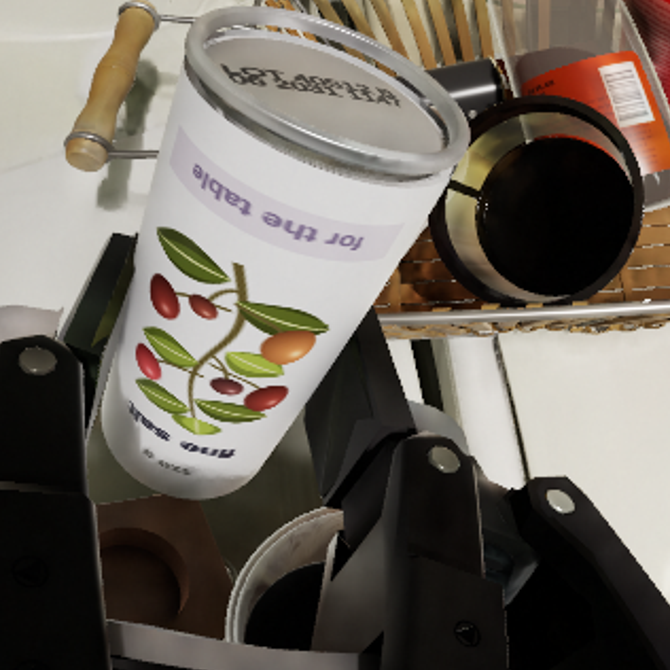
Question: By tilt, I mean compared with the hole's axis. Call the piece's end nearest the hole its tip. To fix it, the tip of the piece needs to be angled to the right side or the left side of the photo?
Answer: It needs to be angled to the right side.
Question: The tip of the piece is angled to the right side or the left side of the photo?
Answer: It is angled to the left side.
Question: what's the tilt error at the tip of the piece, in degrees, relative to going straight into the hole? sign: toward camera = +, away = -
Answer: -5°
